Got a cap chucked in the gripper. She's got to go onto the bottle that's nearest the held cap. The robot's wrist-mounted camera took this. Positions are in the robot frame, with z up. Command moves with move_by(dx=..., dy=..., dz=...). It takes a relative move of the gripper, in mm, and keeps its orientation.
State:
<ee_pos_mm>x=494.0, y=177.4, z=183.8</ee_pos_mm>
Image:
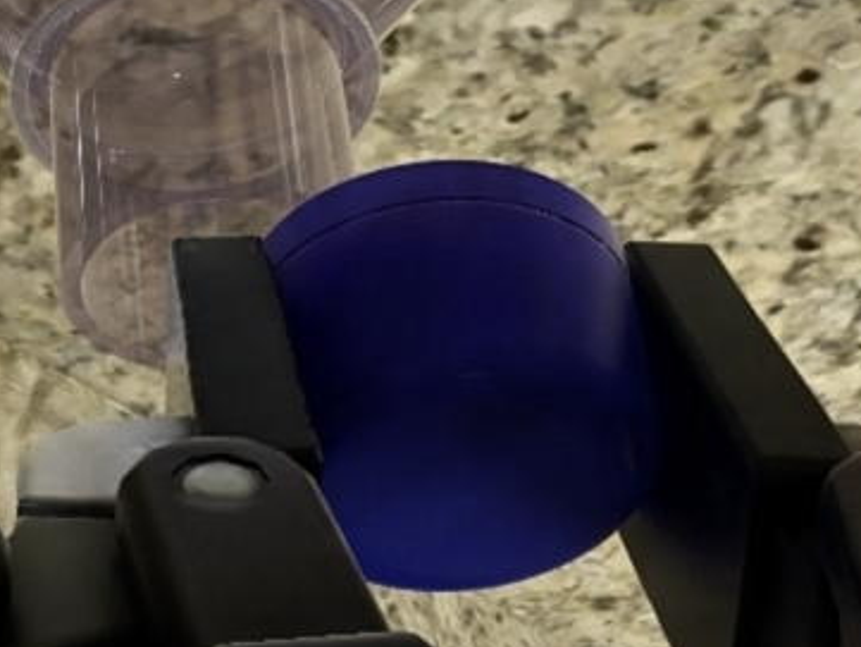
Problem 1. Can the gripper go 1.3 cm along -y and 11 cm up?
move_by(dx=0.0, dy=-13.0, dz=110.0)
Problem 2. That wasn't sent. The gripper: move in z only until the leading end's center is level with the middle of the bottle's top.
move_by(dx=0.0, dy=0.0, dz=-4.2)
